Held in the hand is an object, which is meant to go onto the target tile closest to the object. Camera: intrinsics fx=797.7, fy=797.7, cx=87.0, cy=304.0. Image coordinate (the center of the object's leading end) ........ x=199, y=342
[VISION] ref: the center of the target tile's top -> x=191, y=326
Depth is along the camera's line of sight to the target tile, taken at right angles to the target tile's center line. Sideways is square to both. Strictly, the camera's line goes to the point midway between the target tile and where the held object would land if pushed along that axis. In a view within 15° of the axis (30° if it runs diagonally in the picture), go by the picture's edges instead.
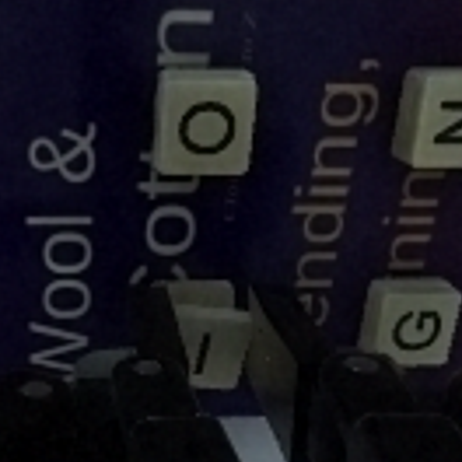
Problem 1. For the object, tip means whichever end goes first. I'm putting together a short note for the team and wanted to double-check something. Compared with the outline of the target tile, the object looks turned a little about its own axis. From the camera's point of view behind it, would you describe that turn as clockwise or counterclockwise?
Clockwise

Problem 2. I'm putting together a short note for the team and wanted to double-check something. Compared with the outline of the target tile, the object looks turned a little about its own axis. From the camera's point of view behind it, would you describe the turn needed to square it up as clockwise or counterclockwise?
Counterclockwise

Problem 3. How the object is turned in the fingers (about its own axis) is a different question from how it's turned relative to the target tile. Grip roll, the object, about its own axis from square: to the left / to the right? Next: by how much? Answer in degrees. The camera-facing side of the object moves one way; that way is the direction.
right, 7°

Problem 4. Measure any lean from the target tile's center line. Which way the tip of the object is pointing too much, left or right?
It points too much to the right.

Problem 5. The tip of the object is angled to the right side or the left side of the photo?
It is angled to the right side.

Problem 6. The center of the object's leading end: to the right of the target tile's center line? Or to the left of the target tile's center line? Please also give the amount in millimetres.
left, 0.1 mm

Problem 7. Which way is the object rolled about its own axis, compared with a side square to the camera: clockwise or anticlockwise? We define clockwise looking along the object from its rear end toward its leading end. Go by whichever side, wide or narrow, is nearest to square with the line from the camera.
clockwise

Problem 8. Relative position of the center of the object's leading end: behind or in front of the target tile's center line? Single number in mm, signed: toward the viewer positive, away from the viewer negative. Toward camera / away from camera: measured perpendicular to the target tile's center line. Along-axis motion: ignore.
0.2

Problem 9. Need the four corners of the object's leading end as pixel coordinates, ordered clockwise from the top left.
x=164, y=302, x=252, y=310, x=232, y=380, x=149, y=372

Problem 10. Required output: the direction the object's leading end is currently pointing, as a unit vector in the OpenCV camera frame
[-0.02, -0.55, 0.83]

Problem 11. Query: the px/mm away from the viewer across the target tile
3.8

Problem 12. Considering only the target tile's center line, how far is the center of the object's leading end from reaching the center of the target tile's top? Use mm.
8.3 mm

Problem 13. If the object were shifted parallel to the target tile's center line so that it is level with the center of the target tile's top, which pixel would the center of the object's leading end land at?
x=191, y=325

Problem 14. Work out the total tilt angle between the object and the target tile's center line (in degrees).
10°
